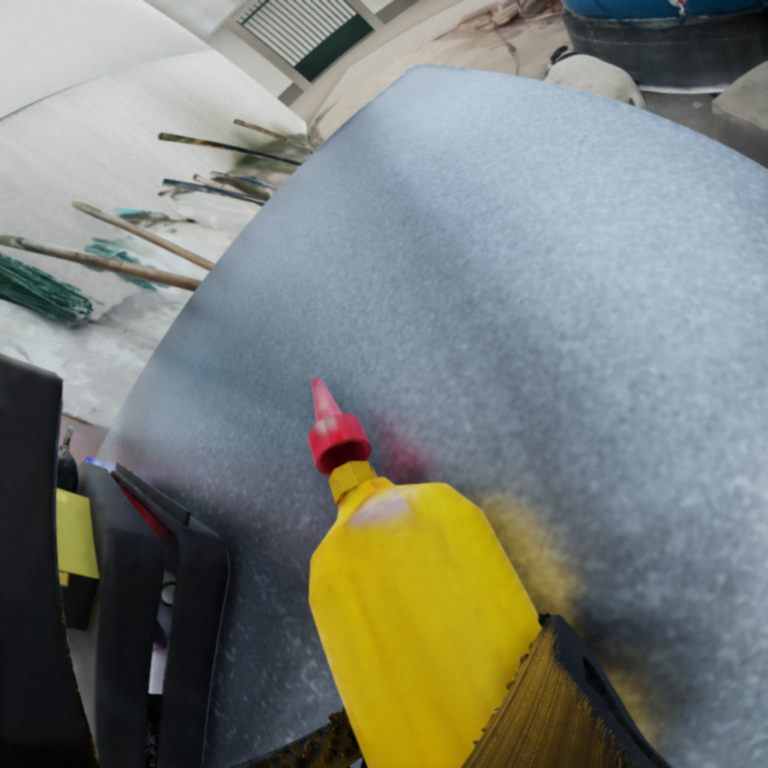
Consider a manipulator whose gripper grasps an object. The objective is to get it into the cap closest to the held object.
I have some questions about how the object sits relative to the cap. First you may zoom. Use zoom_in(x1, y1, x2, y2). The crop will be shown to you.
zoom_in(250, 390, 510, 650)
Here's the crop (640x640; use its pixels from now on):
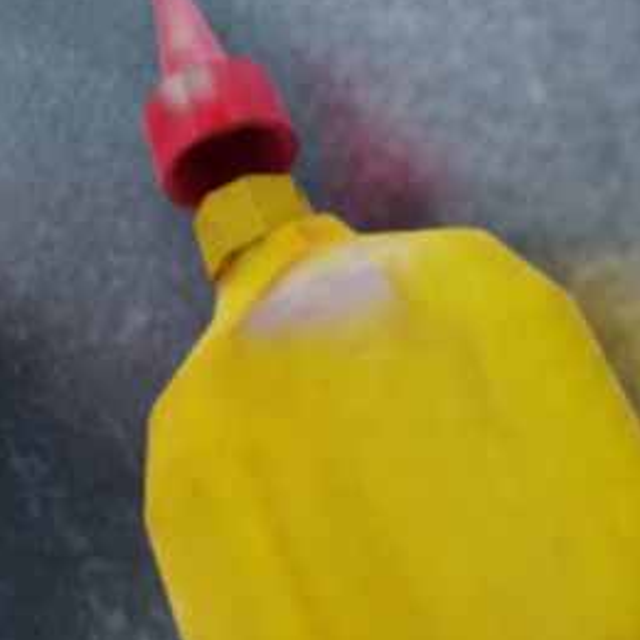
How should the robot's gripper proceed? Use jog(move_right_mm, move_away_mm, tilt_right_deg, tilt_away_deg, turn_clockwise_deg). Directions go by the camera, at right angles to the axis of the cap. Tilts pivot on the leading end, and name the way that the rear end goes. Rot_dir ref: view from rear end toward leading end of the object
jog(-0.4, -2.0, 1, 1, 0)
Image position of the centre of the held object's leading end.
(249, 208)
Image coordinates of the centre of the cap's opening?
(230, 166)
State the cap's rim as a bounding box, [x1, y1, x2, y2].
[169, 125, 290, 203]
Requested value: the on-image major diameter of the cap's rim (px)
125 px
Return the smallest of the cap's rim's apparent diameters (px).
69 px
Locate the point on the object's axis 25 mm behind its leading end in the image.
(310, 375)
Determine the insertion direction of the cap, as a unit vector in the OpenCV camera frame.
[-0.34, -0.67, 0.66]
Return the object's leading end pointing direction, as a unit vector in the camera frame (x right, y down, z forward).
[-0.33, -0.66, 0.68]
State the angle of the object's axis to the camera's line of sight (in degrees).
58 degrees
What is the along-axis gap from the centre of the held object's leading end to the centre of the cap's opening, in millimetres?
5.9 mm
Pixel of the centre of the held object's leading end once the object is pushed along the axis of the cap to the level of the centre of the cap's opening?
(236, 173)
